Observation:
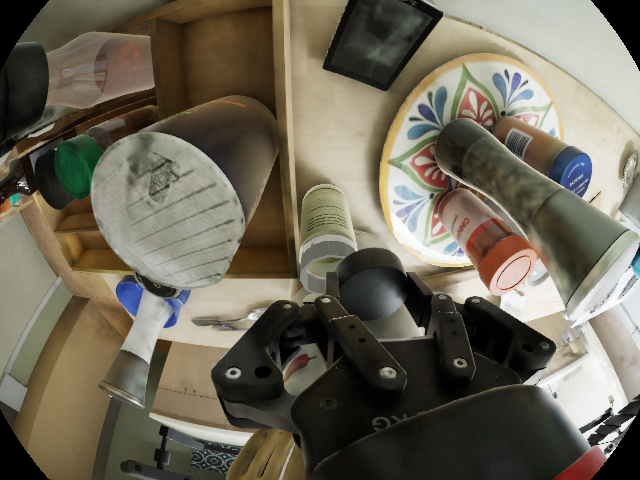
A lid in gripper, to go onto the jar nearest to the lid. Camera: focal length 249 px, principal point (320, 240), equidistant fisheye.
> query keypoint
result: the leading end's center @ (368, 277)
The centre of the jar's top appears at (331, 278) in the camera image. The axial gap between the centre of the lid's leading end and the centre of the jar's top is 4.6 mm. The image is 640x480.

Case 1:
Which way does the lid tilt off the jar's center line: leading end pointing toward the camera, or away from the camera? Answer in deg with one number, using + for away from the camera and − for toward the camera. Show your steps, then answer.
Leading end at (368, 277)
20 mm back along its center line: (373, 297)
If it were straight, that would be at (373, 299)
The difference has a component of 1.9 px toward the camera
At about 0.96 px/mm, that's 1.9 / 0.96 = 2.0 mm
Its tail end leans asin(2.0 / 20) = 6° that way, so its leading end points away from the camera
So: 6
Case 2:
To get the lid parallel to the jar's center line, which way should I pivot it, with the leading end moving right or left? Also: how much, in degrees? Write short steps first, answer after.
Leading end at (368, 277)
20 mm back along its center line: (373, 297)
If it were straight, that would be at (373, 299)
The difference has a component of 0.5 px right
At about 1.56 px/mm, that's 0.5 / 1.56 = 0.3 mm
Its tail end leans asin(0.3 / 20) = 1° that way, so its leading end points left
So: right, 1°
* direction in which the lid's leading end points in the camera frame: [-0.03, -0.52, 0.85]
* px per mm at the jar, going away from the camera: 1.0
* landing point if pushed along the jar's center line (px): (367, 272)
